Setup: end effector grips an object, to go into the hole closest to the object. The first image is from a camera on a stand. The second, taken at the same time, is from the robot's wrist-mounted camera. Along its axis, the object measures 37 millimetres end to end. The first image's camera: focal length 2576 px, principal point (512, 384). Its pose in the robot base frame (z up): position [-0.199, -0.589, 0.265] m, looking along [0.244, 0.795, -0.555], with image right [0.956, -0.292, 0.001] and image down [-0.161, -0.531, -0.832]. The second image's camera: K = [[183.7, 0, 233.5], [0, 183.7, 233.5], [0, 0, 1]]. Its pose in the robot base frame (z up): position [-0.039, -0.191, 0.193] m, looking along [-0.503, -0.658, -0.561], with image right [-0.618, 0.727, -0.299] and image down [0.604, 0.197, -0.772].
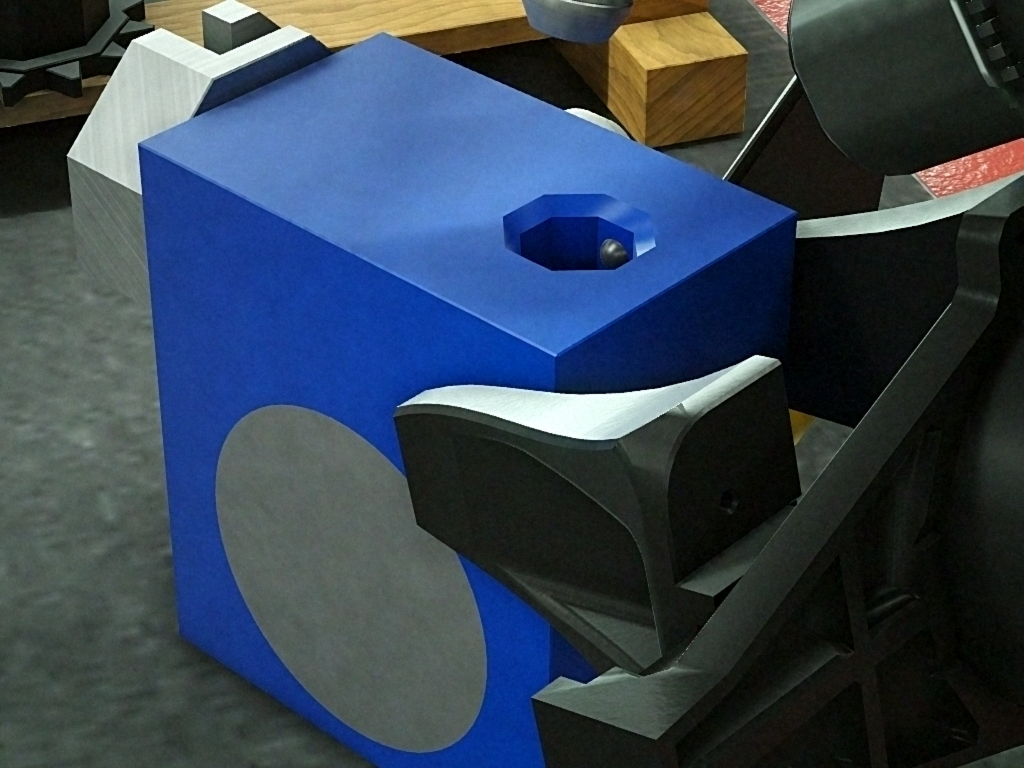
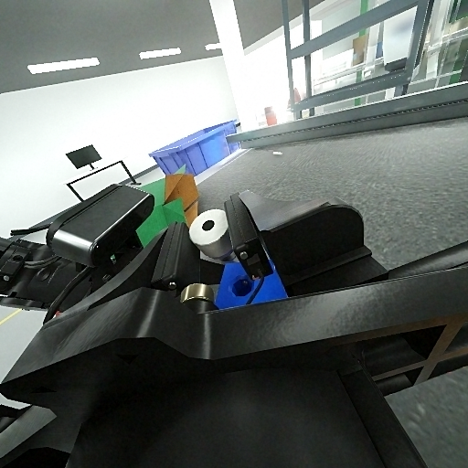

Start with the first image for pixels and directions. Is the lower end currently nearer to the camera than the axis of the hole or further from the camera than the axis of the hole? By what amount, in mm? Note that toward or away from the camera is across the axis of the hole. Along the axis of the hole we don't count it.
Nearer, 2 mm

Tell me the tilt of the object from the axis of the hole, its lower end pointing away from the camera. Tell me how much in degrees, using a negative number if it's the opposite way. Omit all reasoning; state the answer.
-14

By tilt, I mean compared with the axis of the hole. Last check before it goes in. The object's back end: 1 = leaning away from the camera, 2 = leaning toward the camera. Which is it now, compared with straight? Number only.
1

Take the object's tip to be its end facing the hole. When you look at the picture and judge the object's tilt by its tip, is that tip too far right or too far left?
The tip is too far left.
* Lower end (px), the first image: (568, 32)
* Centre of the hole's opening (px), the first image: (579, 231)
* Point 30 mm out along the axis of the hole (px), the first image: (582, 47)
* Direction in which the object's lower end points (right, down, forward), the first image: [-0.19, 0.92, 0.34]
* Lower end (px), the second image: (229, 255)
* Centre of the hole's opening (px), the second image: (241, 285)
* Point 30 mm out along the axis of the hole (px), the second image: (229, 260)
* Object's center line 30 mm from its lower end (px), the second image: (213, 232)
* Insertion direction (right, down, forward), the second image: [0.30, 0.77, 0.56]
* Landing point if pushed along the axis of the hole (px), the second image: (241, 283)
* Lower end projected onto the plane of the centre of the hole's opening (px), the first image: (565, 237)
